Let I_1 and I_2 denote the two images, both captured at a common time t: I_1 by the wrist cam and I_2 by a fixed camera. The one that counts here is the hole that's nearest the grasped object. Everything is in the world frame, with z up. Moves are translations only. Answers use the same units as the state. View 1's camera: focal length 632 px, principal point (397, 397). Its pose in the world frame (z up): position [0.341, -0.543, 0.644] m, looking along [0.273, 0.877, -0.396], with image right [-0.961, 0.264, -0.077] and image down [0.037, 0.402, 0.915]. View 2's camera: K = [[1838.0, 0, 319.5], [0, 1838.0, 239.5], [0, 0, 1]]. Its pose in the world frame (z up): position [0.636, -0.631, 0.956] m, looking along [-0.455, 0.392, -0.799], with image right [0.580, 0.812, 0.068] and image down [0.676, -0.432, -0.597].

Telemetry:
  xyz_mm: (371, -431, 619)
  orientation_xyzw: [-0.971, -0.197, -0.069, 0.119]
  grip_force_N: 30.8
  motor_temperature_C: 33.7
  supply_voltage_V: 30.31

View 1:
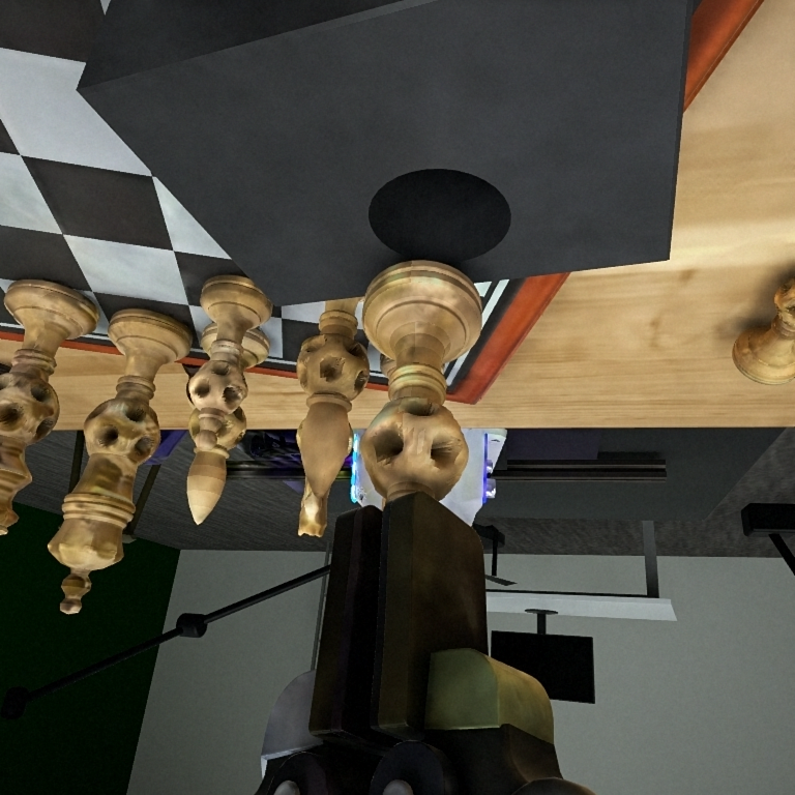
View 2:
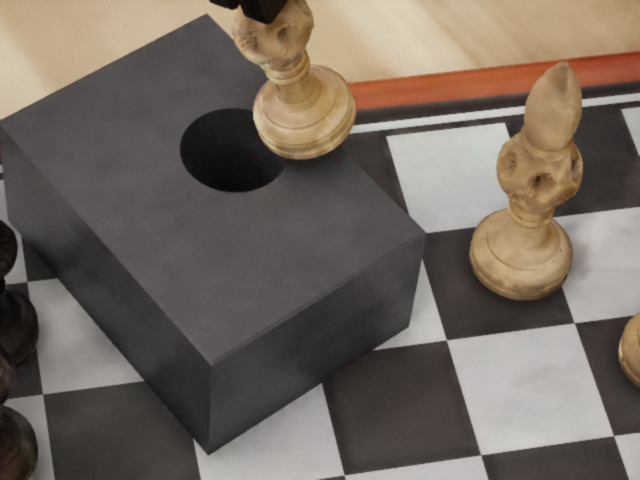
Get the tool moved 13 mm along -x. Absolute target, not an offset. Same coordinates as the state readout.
(358, -431, 619)
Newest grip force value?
30.8 N
